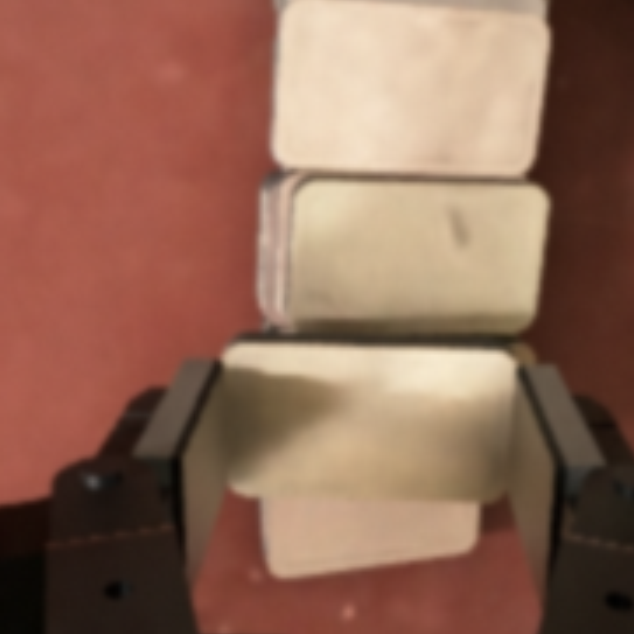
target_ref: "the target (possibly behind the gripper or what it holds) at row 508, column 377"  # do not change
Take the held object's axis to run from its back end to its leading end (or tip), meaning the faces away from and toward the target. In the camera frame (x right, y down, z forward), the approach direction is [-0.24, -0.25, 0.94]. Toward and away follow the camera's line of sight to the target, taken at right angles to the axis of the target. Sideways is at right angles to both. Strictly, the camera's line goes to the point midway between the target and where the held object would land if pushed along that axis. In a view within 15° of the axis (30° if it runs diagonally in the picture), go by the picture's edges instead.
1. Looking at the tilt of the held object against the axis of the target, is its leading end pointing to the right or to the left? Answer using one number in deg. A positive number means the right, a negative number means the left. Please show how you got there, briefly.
Leading end at (368, 410)
10 mm back along its center line: (367, 443)
If it were straight, that would be at (384, 438)
The difference has a component of 17.1 px to the left
At about 6.34 px/mm, that's 17.1 / 6.34 = 2.7 mm
Its back end leans asin(2.7 / 10) = 16° that way, so its leading end points to the right
So: 16

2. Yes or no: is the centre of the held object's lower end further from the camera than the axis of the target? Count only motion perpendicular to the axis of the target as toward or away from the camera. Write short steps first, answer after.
Leading end at (368, 410), target at (377, 508)
Gap along the axis ≈ 34.3 mm
Pushed straight on, it lands at (324, 337)
Its miss has a component of 174.8 px nearer to the camera
Scale that way ≈ 4.19 px/mm
Offset = 174.8 / 4.19 = 41.7 mm
So: no

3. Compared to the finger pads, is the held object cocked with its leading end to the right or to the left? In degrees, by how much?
Can't tell exactly from this view: somewhere between 18° left and 11° right. A closer look or another angle would help.

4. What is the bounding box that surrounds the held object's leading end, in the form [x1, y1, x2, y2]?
[224, 329, 516, 487]
